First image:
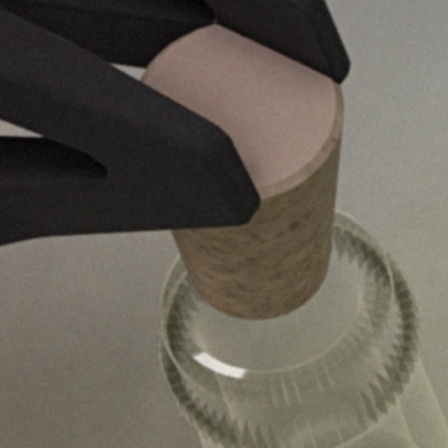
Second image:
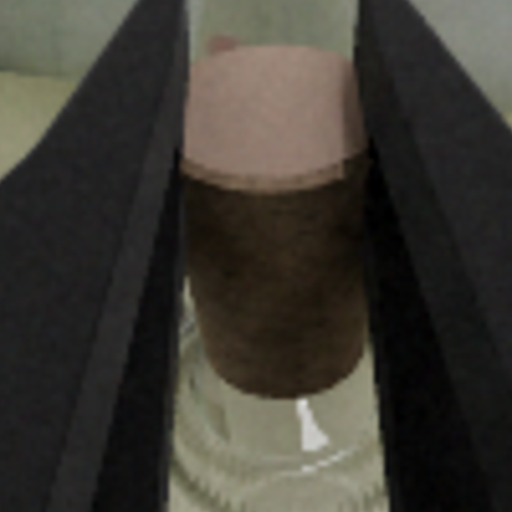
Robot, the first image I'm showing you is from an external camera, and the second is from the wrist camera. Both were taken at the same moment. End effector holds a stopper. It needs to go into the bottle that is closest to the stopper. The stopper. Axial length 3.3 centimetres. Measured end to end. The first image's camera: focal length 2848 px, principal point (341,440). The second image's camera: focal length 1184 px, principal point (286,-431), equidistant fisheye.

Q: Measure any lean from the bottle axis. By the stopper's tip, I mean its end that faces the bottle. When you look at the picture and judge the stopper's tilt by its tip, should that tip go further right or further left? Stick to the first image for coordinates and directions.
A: The tip should go further right.

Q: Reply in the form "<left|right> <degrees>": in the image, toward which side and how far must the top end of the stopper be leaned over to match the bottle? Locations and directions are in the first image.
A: left 6

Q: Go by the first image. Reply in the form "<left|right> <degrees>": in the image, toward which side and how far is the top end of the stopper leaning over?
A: right 6

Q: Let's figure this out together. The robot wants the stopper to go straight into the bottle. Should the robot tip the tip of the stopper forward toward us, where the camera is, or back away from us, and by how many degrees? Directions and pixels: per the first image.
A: Forward toward us, 7 degrees.

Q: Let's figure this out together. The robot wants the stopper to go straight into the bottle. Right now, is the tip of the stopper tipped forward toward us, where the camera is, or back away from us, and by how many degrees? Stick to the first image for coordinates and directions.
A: Back away from us, 7 degrees.
